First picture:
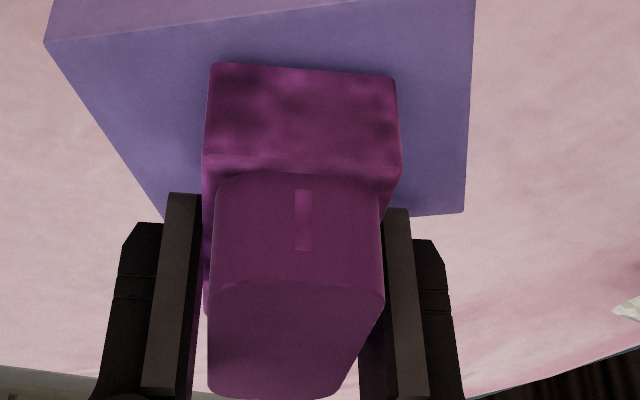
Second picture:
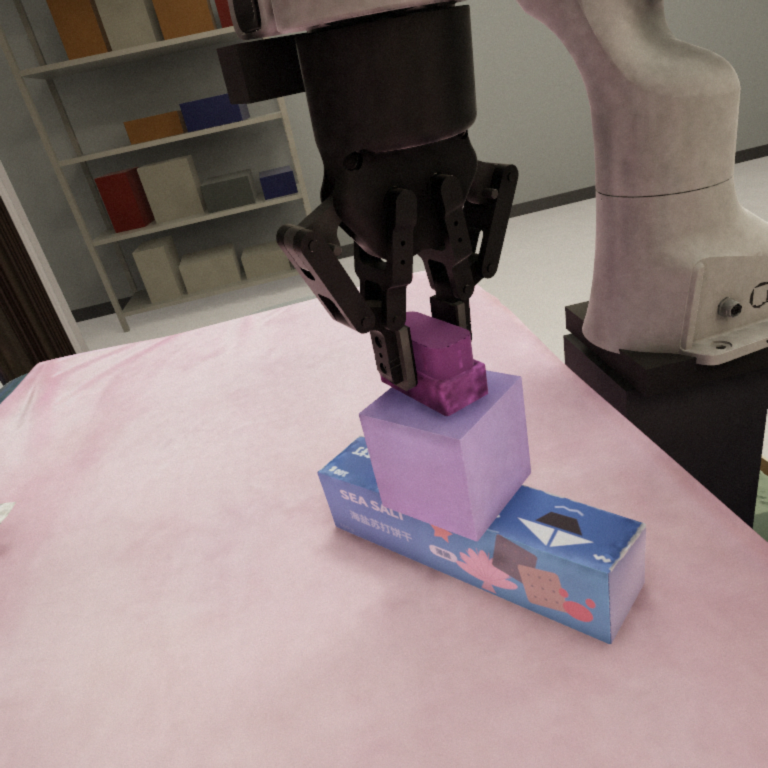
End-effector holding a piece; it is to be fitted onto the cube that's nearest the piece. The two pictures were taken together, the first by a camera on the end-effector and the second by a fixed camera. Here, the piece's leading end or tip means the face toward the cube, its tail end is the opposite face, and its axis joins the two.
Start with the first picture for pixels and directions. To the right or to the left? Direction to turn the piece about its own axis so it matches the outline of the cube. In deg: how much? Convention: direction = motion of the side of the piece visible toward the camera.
left, 16.7°
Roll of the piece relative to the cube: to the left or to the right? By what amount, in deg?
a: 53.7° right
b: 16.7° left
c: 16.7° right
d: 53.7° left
c
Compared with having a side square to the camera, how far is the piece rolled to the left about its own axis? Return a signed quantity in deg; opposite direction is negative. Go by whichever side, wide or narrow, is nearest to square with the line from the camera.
-5.2
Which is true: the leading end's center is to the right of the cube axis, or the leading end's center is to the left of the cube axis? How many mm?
left, 0.2 mm
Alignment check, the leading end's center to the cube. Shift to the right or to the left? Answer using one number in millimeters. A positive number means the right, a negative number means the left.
+0.2
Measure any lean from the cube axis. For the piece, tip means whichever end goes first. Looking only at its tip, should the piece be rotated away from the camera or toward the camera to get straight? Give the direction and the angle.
Toward the camera, 1.6°
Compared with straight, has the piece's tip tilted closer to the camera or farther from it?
Farther from the camera.
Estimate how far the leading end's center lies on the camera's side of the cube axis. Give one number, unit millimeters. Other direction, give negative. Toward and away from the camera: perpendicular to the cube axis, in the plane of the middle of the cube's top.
-6.5
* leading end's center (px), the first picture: (286,175)
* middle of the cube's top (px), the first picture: (288,145)
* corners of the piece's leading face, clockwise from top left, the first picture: (209,60), (397,76), (337,251), (208,244)
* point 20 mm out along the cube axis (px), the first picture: (286,236)
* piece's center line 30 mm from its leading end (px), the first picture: (284,314)
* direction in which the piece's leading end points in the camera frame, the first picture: [-0.01, -0.85, 0.53]
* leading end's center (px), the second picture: (432,386)
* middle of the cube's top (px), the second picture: (440,394)
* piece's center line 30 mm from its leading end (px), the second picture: (424,340)
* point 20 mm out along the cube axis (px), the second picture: (435,363)
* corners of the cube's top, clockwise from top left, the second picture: (356,413), (425,359), (524,375), (460,439)
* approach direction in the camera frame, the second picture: [0.19, 0.87, 0.46]
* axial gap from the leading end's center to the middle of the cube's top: 2.8 mm
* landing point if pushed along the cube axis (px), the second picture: (433,391)
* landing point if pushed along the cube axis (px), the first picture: (286,163)
